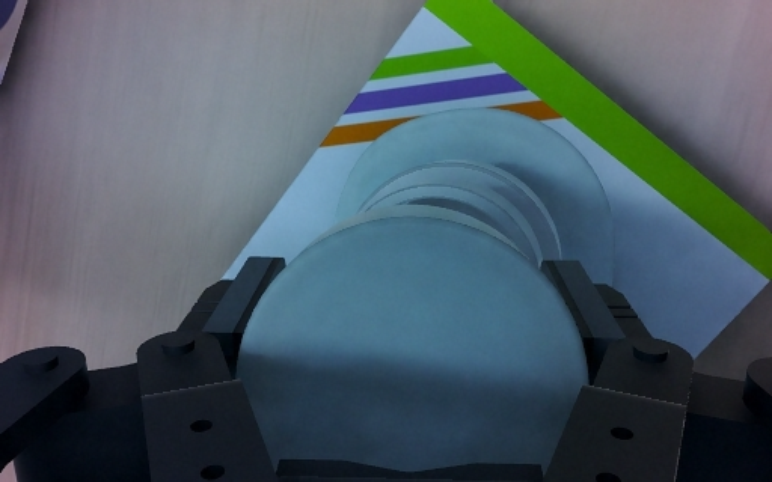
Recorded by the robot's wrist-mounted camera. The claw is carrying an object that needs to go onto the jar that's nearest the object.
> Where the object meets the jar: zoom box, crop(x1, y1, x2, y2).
crop(270, 2, 750, 482)
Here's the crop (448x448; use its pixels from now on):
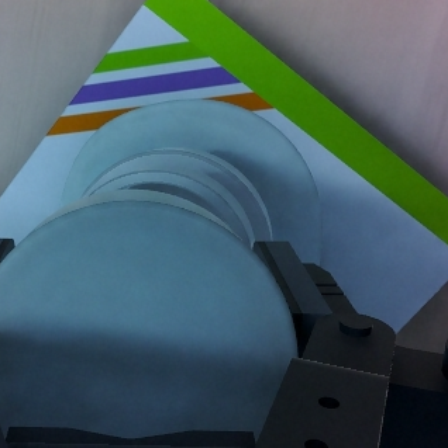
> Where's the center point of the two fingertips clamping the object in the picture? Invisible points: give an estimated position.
(132, 286)
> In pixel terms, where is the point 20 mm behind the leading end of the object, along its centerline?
(131, 359)
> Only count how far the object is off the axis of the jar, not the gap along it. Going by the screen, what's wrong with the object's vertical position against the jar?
It's low
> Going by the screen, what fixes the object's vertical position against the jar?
Bring it higher
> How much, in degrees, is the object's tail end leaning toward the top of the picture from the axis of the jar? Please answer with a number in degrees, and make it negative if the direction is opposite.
1
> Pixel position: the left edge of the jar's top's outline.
(57, 264)
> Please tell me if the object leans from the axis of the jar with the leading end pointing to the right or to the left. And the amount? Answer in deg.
Left, 11°
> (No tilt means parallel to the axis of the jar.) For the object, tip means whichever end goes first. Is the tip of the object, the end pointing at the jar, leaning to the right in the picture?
No
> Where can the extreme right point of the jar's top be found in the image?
(255, 272)
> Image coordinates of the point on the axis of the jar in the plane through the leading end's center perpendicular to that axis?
(132, 293)
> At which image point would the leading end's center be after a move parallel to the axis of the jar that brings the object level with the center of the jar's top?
(153, 297)
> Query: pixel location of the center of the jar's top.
(153, 268)
